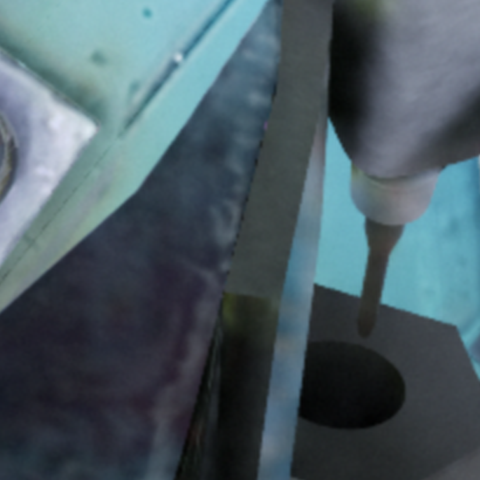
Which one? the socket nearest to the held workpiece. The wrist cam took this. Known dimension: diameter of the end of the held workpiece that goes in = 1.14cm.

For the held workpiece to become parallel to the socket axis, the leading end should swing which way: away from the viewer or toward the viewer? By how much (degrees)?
Toward, 21°
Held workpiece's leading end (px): (363, 336)
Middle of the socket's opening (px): (339, 383)
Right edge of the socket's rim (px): (405, 395)
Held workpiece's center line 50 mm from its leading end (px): (423, 12)
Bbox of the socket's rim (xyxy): [272, 340, 405, 429]
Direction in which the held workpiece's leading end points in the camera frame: [-0.06, 0.60, 0.80]
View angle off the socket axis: 50°
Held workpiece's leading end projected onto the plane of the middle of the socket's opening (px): (354, 389)
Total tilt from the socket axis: 21°
